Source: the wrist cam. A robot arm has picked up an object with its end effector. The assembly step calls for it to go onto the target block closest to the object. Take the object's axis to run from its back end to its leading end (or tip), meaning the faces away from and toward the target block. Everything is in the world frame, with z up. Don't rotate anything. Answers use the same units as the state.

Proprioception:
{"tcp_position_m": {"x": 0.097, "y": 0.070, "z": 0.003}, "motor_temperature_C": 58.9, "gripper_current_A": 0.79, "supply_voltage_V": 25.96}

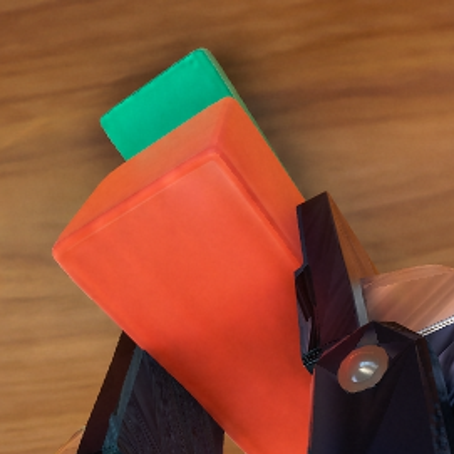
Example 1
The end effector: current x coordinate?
0.097
